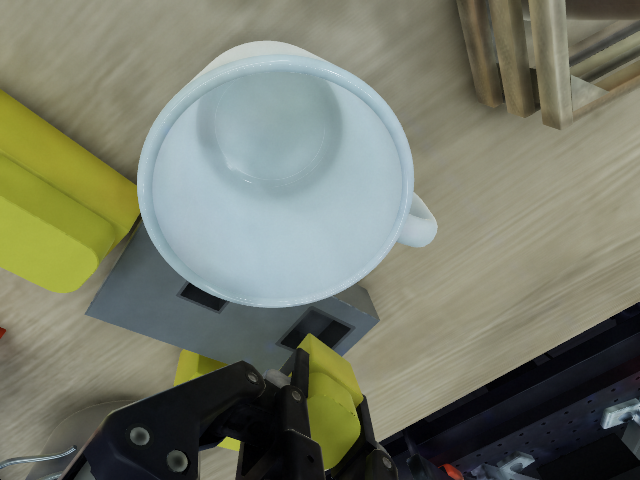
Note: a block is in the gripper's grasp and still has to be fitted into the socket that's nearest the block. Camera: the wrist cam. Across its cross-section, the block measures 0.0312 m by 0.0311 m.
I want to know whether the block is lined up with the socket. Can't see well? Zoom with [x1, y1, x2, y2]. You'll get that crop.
[130, 200, 410, 480]
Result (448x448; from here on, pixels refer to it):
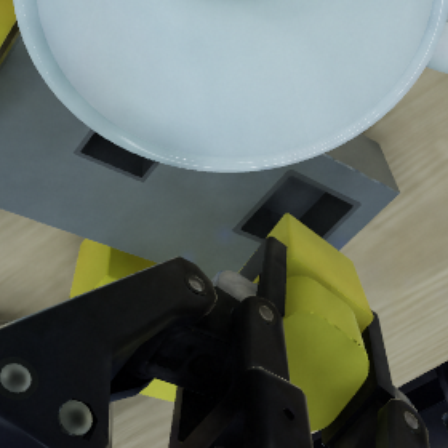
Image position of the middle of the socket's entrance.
[297, 217]
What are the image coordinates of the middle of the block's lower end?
[293, 271]
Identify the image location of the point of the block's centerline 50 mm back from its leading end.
[304, 352]
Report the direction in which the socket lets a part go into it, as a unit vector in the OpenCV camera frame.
[-0.17, -0.52, 0.83]
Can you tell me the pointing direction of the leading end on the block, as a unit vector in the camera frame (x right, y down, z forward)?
[-0.08, -0.07, 0.99]
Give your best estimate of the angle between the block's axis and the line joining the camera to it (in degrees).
24 degrees
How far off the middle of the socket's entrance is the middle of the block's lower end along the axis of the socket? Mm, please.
22.9 mm
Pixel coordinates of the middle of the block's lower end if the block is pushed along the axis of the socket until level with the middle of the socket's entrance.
[284, 222]
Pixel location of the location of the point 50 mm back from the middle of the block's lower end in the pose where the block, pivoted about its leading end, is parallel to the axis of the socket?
[320, 419]
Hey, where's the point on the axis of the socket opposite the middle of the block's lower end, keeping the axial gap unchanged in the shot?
[307, 265]
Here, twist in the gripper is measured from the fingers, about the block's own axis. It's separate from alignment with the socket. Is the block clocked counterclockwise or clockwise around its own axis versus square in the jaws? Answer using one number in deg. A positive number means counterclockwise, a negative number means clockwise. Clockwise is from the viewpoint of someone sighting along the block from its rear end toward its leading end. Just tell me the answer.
0
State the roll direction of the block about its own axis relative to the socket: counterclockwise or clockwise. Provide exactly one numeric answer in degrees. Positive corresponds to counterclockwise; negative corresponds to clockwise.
-3
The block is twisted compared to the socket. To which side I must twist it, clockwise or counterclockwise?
Counterclockwise
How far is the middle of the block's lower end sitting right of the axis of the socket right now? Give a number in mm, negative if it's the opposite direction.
-5.2
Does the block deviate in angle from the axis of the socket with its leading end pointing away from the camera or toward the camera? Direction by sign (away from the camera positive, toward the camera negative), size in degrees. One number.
+28
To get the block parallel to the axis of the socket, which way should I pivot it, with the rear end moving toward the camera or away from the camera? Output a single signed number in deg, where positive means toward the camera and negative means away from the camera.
-28
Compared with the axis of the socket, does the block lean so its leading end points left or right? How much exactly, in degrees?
right, 1 degree
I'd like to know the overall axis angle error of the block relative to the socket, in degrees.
28 degrees
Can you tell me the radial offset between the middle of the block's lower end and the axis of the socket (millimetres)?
5.4 mm
